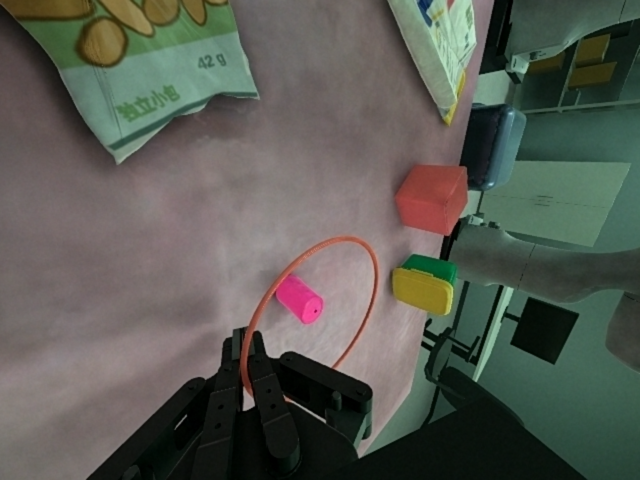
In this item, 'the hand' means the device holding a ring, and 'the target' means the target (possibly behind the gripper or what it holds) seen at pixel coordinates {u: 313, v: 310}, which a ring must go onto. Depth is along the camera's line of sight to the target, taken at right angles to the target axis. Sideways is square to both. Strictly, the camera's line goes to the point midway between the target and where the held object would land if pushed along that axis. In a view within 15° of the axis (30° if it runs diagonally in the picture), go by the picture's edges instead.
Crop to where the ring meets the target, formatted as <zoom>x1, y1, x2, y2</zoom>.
<zoom>210, 220, 450, 460</zoom>
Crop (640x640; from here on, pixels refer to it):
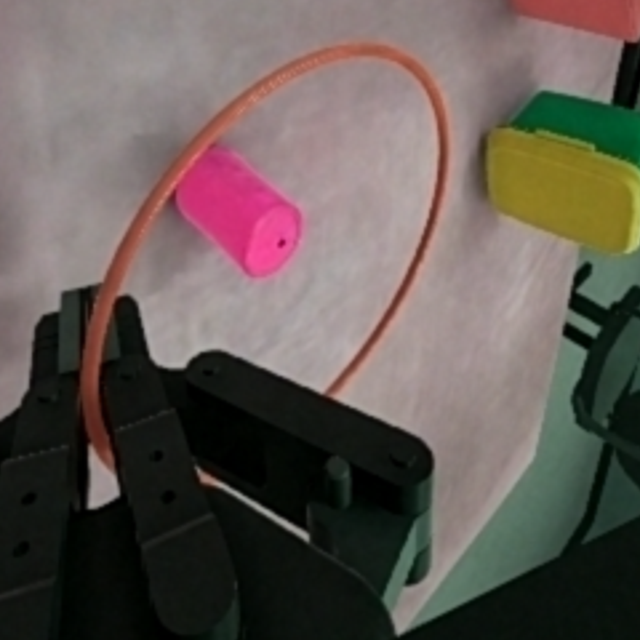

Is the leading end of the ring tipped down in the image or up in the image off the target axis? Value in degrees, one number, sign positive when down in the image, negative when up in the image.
-1

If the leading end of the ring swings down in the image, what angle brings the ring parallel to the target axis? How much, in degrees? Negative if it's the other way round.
1

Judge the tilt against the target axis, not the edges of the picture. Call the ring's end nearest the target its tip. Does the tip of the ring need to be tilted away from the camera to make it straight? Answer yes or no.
yes

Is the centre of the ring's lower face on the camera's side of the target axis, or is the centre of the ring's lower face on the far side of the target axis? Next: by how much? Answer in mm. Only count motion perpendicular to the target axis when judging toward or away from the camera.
Camera's side, 8.1 mm

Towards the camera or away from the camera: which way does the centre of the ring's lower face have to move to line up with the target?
Away
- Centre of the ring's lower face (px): (303,264)
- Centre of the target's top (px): (274,242)
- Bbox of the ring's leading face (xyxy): [80, 41, 442, 484]
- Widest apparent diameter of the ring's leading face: 505 px
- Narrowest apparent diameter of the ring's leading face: 267 px
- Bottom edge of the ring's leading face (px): (151,484)
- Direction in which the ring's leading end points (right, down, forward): [-0.68, -0.31, 0.67]
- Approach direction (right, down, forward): [-0.67, -0.27, 0.70]
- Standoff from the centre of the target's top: 20.2 mm
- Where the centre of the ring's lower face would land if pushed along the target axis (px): (262,233)
